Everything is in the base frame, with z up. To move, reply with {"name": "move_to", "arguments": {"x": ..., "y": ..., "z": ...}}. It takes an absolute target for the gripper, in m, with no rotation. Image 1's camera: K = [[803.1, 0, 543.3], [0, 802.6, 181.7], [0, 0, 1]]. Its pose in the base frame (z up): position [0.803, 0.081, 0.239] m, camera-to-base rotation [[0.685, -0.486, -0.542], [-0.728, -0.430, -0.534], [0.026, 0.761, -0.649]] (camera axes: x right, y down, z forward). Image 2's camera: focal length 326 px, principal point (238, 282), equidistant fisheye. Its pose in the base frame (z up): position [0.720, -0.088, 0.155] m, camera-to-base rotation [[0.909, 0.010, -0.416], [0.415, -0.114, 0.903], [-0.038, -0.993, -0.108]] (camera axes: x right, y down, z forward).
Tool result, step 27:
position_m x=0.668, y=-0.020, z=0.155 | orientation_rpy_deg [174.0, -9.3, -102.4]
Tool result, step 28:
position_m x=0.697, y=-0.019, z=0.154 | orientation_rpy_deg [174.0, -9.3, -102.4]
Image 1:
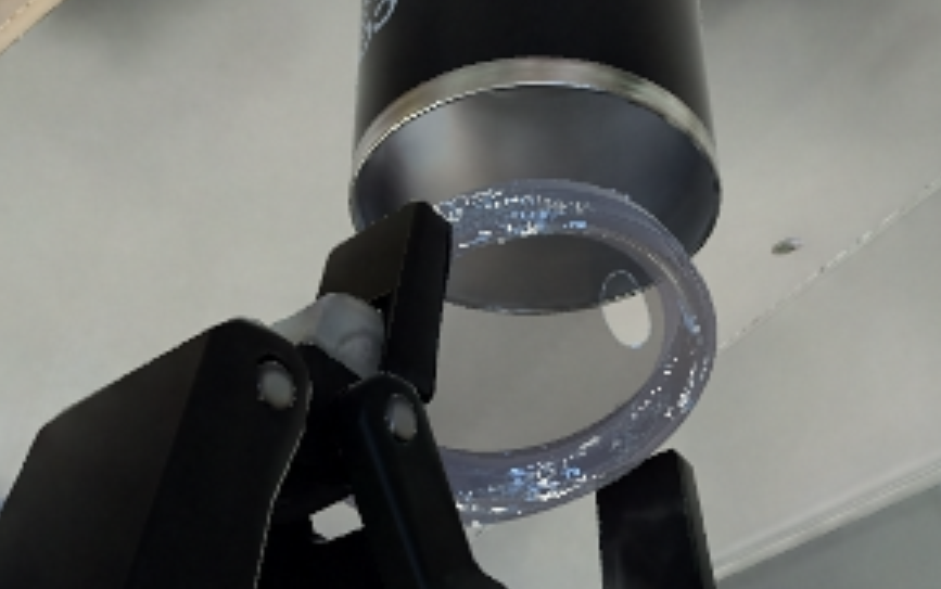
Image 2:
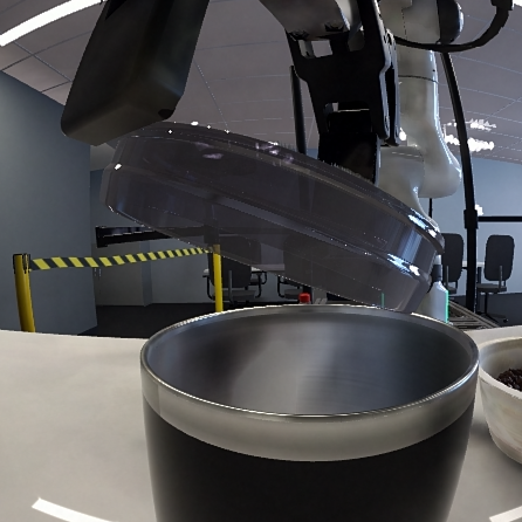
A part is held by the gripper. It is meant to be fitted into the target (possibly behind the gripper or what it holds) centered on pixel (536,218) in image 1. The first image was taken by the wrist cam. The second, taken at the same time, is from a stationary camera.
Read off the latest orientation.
[174.0, -9.3, -102.4]

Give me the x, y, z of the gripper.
x=0.697, y=-0.019, z=0.154

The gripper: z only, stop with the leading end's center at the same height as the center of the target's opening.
{"name": "move_to", "arguments": {"x": 0.697, "y": -0.019, "z": 0.134}}

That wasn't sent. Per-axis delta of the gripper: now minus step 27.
x=0.029, y=0.001, z=-0.001
